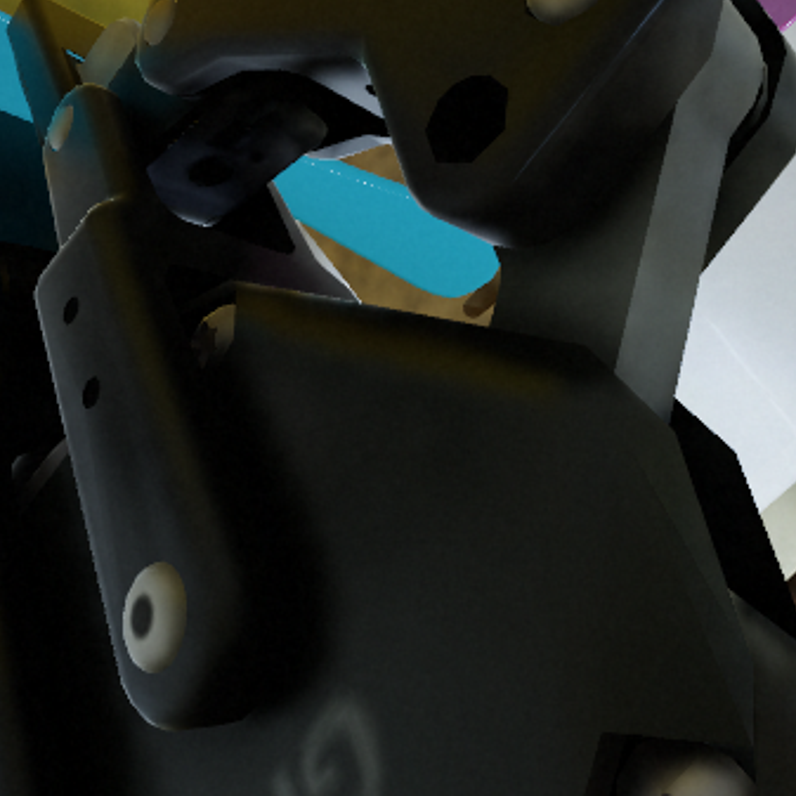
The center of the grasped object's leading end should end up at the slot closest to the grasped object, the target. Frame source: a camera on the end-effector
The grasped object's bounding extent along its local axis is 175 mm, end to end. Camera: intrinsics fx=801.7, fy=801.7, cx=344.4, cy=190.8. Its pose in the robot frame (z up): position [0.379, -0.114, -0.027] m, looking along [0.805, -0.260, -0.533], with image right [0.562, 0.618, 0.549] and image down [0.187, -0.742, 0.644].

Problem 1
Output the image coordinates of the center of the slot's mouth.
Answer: x=496, y=285

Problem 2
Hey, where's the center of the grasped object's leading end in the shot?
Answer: x=488, y=272

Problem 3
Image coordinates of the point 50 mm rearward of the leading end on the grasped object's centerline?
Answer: x=345, y=207

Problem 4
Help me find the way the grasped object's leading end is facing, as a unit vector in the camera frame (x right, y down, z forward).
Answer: [0.72, 0.34, 0.60]

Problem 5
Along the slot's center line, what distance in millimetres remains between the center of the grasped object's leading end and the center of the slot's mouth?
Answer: 18.6 mm

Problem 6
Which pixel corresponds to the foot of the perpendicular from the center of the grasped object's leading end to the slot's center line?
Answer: x=467, y=278

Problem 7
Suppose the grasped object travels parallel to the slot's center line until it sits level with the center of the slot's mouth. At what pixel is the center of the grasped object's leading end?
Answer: x=517, y=279

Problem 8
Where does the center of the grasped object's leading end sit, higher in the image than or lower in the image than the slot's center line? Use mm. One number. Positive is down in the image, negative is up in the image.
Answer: -3.0

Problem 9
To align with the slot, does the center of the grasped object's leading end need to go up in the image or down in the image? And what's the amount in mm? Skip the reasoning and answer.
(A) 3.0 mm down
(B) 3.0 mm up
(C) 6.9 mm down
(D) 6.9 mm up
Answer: A

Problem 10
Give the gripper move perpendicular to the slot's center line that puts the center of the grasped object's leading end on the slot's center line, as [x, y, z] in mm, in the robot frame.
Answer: [0.0, -5.4, -3.1]

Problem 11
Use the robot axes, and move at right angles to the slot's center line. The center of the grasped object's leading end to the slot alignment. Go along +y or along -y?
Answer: -y

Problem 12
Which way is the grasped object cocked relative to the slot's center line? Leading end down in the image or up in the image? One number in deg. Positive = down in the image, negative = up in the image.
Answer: 7

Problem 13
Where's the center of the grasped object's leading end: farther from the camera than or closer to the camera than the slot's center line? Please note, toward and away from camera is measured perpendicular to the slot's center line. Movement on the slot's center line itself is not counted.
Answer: closer

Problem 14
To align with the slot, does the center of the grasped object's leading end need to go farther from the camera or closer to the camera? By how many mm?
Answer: farther, 5.5 mm

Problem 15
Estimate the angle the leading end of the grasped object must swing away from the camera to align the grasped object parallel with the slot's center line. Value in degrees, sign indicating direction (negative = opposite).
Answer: 16

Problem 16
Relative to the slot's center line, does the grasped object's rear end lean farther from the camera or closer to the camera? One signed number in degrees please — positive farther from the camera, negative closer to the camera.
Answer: 16

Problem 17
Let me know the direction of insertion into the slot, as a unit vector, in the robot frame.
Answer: [1.00, 0.00, 0.00]
